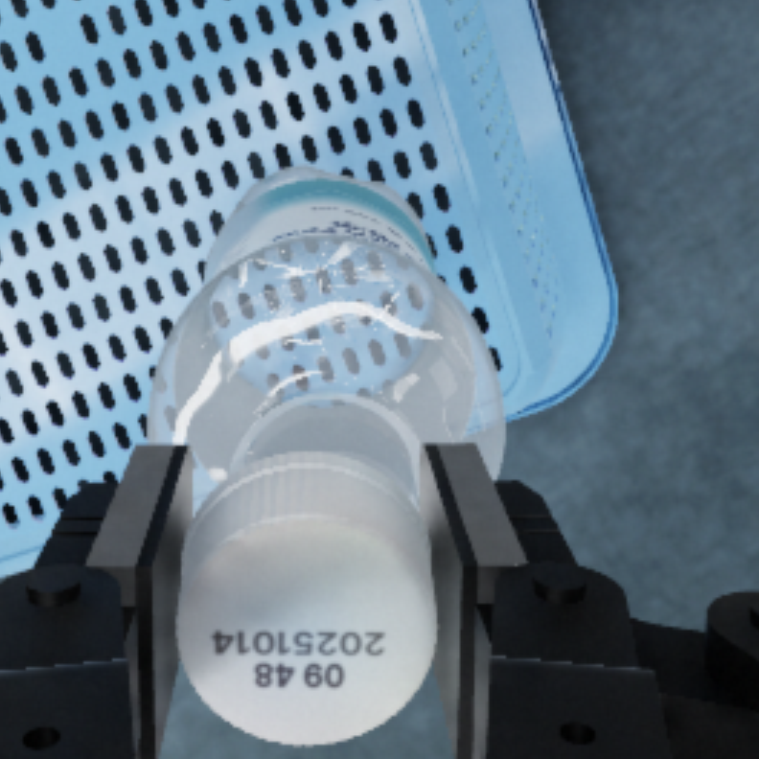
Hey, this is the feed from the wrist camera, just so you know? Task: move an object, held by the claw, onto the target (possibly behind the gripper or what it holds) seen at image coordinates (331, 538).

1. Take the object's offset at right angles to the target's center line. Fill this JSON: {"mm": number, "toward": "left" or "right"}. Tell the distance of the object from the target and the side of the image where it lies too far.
{"mm": 3.1, "toward": "left"}
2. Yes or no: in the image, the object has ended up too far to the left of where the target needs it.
Yes
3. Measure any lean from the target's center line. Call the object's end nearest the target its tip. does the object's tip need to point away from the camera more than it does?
yes
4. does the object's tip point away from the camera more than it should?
no
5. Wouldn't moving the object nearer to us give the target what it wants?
No
